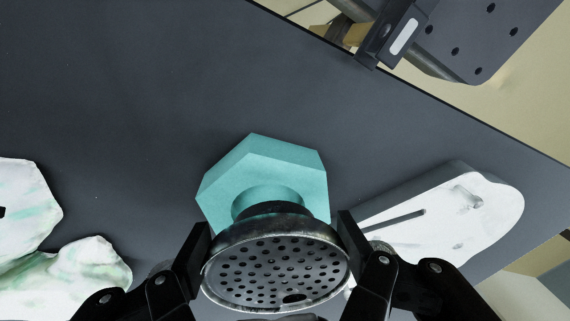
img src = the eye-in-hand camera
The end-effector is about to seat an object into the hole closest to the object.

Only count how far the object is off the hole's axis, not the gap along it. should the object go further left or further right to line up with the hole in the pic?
further left

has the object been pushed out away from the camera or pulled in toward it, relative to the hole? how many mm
pulled in toward the camera, 15 mm
